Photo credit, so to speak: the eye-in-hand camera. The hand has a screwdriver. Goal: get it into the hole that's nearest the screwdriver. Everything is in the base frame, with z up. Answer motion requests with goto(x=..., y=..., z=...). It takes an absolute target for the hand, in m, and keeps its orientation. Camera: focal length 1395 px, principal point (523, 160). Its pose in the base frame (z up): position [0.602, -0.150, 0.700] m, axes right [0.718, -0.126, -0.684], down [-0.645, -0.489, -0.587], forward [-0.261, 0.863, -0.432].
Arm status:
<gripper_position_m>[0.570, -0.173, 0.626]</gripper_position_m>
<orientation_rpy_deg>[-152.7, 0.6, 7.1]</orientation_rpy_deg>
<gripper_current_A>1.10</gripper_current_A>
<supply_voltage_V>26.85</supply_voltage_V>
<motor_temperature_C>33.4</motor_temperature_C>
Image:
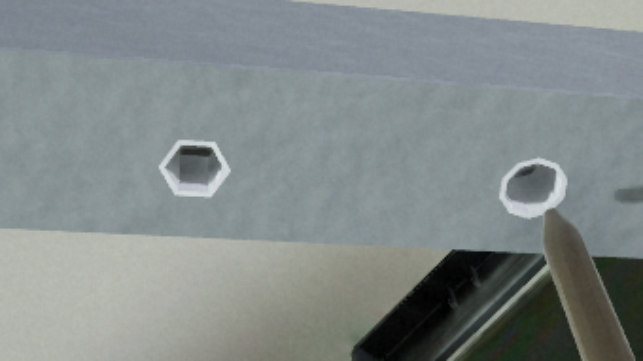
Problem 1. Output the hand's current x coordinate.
0.570
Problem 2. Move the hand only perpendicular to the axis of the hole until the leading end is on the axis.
goto(x=0.570, y=-0.173, z=0.628)
